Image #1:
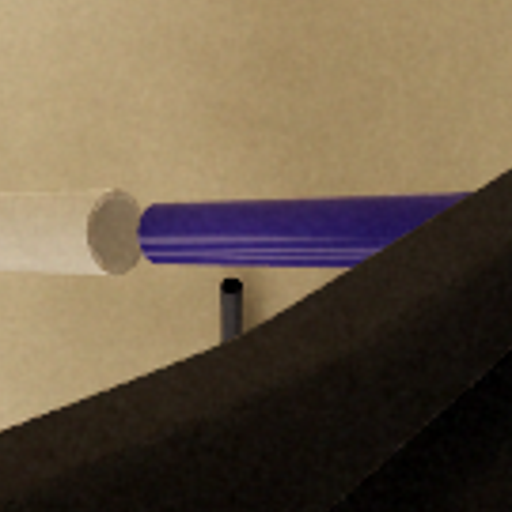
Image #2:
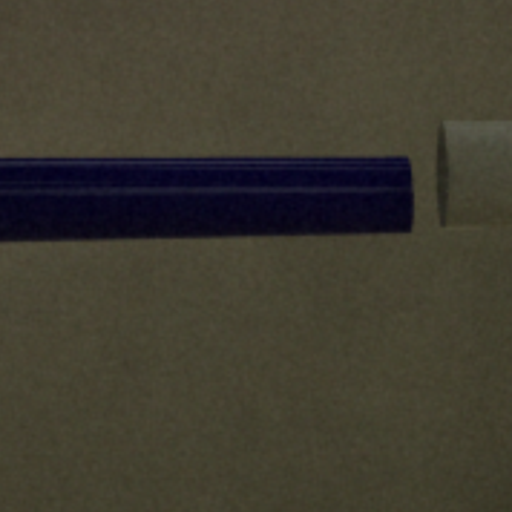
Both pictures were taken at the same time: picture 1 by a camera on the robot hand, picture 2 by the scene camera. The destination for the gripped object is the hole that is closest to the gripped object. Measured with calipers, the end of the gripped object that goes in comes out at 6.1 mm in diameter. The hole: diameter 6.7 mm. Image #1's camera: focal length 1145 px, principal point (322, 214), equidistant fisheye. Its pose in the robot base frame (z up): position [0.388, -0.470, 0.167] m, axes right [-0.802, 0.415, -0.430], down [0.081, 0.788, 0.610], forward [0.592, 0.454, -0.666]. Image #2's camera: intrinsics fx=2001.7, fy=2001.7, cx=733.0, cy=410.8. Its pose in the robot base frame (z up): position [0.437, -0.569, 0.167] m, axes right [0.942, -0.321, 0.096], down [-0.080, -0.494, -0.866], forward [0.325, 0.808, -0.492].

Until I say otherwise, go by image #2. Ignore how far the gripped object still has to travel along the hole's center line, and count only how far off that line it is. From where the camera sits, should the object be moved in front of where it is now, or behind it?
in front
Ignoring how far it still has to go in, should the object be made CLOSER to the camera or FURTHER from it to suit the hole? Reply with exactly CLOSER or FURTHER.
CLOSER
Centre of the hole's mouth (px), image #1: (117, 232)
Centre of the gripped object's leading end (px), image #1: (159, 233)
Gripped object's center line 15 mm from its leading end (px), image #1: (286, 232)
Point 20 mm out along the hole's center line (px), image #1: (288, 233)
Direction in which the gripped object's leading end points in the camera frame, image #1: [-0.83, 0.02, 0.55]
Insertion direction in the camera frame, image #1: [-0.83, 0.01, 0.56]
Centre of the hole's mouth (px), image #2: (442, 175)
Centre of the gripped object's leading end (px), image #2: (409, 195)
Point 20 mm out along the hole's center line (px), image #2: (171, 174)
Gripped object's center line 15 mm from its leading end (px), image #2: (210, 197)
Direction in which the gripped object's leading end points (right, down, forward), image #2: [0.97, -0.04, 0.26]
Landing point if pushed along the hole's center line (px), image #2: (437, 195)
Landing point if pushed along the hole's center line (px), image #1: (141, 233)
